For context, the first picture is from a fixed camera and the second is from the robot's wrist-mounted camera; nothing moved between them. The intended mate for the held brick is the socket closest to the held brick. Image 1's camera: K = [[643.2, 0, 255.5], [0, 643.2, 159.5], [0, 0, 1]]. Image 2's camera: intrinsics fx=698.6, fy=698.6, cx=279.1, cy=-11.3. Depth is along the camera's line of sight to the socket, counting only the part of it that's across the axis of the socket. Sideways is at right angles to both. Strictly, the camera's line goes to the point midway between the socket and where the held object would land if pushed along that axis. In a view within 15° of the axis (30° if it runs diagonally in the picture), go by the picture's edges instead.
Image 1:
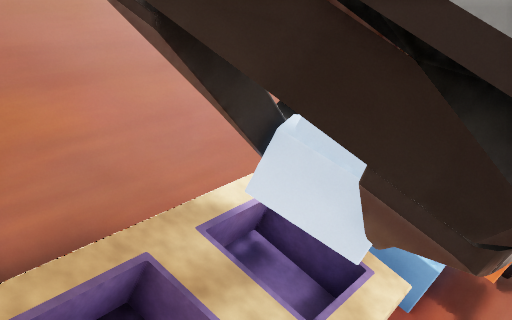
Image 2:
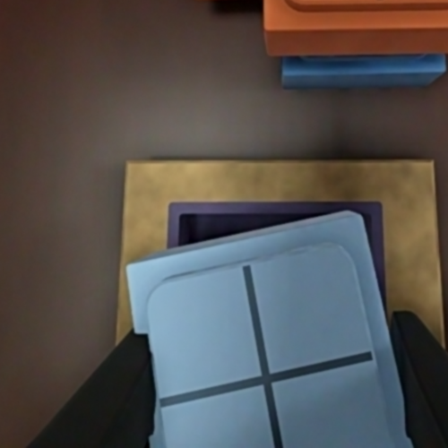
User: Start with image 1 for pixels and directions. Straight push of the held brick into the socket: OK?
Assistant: Not yet. Roll the held brick 11° clockwise, as seen from its tail end. Then slide it straight in.

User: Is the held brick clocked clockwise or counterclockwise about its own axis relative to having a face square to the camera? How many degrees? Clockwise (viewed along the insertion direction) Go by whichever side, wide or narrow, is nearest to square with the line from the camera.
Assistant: 3° clockwise

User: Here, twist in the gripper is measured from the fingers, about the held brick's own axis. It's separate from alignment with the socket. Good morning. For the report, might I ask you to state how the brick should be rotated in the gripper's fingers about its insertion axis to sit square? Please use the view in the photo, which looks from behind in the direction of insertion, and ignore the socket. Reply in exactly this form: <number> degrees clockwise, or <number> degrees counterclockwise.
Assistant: 12 degrees clockwise

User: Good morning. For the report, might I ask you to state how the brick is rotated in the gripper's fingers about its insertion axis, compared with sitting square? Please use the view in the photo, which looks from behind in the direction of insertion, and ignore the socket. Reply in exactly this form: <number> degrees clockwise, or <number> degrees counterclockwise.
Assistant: 12 degrees counterclockwise
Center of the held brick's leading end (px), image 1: (319, 202)
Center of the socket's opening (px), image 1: (289, 251)
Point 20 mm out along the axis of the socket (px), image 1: (324, 195)
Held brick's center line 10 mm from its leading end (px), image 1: (337, 172)
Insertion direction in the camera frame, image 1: [-0.41, 0.78, 0.48]
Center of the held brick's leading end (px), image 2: (272, 338)
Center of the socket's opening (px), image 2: (275, 317)
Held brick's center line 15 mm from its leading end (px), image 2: (268, 361)
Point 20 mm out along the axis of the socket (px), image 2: (273, 340)
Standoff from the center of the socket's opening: 18 mm
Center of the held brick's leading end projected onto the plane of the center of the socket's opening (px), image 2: (274, 318)
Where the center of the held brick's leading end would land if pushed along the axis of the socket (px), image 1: (289, 251)

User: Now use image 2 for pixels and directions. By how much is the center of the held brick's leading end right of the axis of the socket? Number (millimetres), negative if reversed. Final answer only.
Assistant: 0
